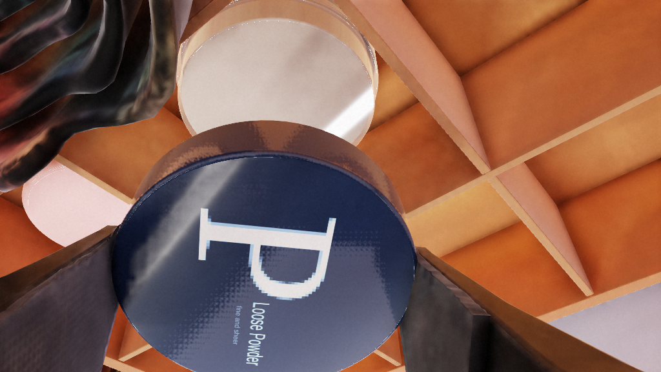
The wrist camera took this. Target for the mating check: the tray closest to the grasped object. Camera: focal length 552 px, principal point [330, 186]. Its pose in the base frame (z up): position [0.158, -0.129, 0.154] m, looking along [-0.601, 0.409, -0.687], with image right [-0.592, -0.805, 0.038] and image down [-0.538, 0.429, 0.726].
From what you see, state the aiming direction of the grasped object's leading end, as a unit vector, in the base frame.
[-0.20, 0.17, -0.97]
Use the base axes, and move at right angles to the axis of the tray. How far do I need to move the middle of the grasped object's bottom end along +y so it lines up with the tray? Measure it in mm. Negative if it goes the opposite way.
-0.3
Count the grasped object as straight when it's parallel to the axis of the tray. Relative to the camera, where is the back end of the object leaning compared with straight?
Toward the camera
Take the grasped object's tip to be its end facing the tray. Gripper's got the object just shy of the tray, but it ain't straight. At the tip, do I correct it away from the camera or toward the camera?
Toward
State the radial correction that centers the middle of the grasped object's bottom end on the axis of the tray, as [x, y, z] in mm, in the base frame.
[-0.7, -0.3, 0.0]
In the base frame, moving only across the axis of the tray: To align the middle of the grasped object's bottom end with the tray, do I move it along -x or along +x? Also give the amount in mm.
-x, 0.7 mm
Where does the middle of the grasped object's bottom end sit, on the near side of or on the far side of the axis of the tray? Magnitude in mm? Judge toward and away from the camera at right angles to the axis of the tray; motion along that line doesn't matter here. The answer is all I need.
near side, 0.3 mm
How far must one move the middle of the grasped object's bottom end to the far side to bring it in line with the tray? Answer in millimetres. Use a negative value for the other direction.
+0.3
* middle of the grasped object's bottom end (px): [270, 245]
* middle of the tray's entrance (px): [276, 164]
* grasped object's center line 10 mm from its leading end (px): [268, 274]
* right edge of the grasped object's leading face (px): [405, 250]
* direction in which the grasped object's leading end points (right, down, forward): [-0.05, -0.52, 0.85]
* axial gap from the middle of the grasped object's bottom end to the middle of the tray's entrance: 27.3 mm
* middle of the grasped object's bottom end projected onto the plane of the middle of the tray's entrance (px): [274, 163]
